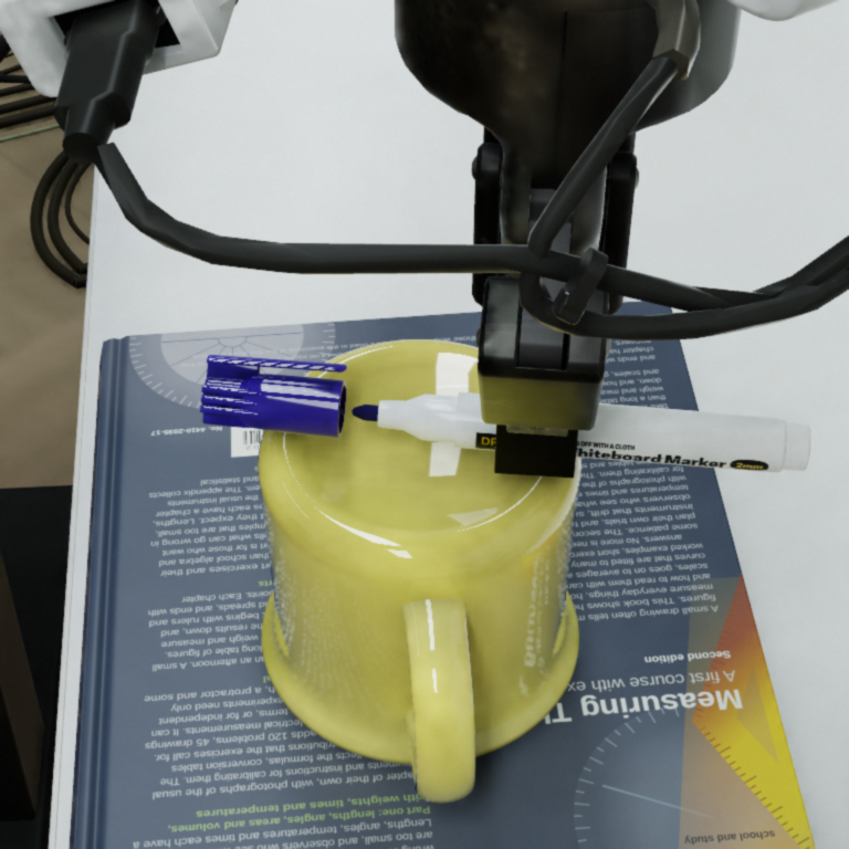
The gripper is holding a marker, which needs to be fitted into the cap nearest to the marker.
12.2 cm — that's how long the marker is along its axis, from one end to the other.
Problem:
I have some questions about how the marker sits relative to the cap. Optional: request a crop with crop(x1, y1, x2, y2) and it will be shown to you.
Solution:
crop(290, 330, 420, 460)
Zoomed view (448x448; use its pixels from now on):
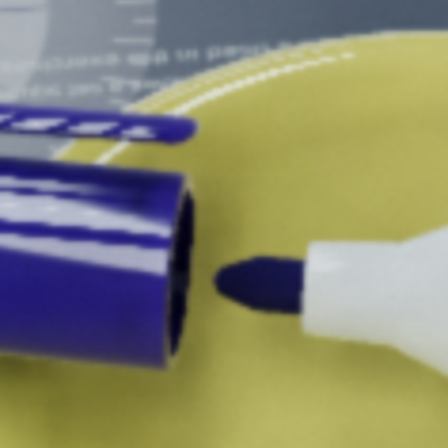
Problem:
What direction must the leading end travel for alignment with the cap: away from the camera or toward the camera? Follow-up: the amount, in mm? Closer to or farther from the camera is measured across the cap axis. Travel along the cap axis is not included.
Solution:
Unclear from this view: probably between 8.0 mm toward and 4.0 mm away. I'd look again from closer, or from another side.
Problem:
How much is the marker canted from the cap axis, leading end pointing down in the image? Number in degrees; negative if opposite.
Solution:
1
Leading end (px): (212, 279)
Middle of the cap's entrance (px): (180, 273)
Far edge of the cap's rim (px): (189, 274)
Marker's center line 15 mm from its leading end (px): (402, 295)
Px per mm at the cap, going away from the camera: 1.4
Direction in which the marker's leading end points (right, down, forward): [-0.99, -0.08, 0.06]
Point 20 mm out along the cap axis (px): (432, 298)
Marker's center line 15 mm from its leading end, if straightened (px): (402, 298)
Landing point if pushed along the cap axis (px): (178, 276)
